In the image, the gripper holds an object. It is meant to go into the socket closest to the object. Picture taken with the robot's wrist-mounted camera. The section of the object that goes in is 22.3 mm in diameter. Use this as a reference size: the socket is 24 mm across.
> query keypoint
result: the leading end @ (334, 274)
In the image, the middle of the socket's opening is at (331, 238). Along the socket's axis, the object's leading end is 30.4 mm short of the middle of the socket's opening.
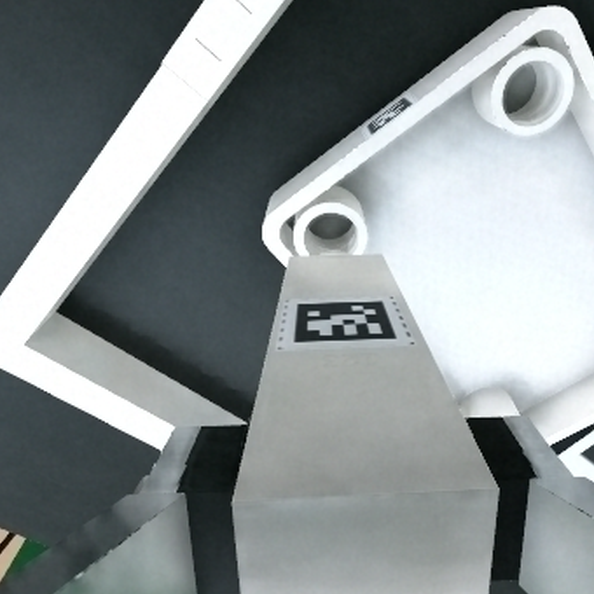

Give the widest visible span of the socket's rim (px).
55

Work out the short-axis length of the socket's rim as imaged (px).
50

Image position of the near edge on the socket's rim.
(329, 212)

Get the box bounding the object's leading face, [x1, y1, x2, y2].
[307, 249, 360, 299]

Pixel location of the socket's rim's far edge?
(333, 263)

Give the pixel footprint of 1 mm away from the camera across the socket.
2.1

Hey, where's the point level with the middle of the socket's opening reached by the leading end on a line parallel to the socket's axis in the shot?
(331, 242)

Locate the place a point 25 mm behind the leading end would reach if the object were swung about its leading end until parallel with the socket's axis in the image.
(337, 309)

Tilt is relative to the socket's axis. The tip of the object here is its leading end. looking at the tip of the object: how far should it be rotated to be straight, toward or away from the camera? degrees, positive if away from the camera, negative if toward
-9.9°

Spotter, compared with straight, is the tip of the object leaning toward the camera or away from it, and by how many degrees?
Away from the camera, 9.9°
